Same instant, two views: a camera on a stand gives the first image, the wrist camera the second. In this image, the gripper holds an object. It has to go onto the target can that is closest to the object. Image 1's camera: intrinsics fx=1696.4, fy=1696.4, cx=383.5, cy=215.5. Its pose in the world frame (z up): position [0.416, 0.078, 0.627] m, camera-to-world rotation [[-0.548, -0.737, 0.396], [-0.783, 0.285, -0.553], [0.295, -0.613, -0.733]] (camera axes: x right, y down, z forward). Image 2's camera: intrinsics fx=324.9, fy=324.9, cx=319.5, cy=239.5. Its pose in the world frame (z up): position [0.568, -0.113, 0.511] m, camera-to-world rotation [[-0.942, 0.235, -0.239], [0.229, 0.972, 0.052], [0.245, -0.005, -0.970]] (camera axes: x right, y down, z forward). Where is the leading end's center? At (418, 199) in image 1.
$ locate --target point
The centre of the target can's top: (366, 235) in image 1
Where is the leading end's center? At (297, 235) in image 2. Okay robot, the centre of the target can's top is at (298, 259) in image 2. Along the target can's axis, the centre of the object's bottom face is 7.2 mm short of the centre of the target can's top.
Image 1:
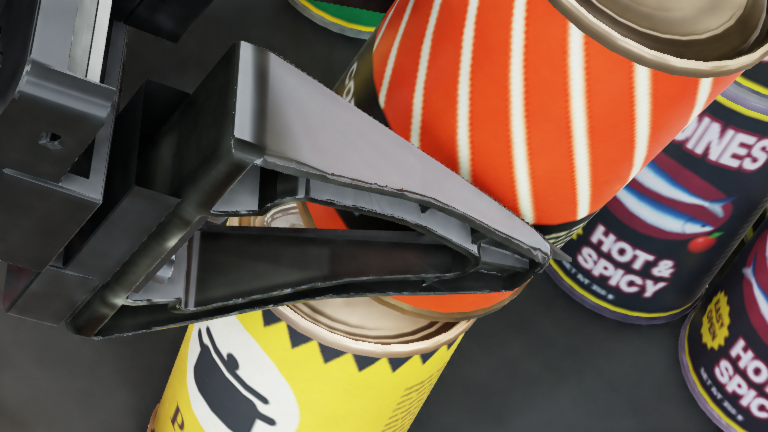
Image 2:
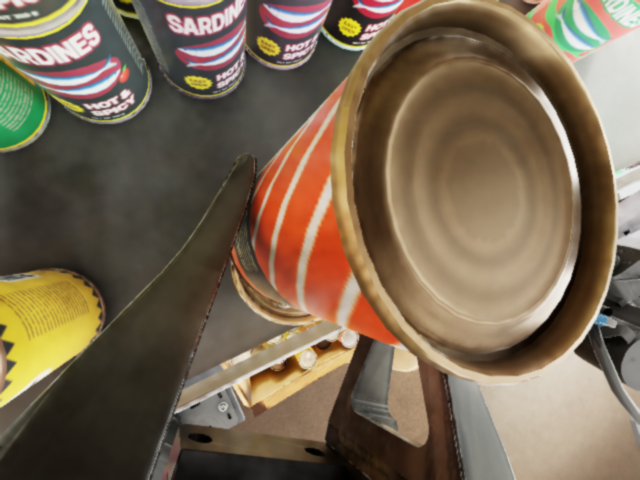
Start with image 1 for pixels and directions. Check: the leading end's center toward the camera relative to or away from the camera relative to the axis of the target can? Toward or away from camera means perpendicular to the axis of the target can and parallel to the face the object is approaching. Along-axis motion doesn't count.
Away
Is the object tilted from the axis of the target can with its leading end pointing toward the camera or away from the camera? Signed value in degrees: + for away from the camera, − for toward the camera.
5
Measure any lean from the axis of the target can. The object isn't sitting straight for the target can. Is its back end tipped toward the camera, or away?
Toward
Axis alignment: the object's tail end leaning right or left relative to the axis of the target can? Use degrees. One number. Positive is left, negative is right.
-9
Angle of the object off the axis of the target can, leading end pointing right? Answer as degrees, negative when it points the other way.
-9
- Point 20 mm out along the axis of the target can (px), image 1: (396, 170)
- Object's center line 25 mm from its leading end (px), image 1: (474, 133)
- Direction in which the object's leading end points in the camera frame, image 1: [-0.40, 0.48, 0.78]
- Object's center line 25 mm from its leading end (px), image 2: (324, 228)
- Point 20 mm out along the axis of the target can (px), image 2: (309, 262)
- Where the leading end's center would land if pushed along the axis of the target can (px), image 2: (294, 235)
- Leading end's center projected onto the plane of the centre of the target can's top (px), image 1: (407, 221)
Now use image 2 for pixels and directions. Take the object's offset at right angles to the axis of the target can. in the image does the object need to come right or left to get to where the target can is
right
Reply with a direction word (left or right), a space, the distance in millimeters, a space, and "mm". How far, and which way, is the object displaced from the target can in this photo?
left 2.0 mm
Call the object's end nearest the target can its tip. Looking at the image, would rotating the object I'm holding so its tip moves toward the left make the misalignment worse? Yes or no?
Yes
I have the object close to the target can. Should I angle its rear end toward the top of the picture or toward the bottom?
Bottom
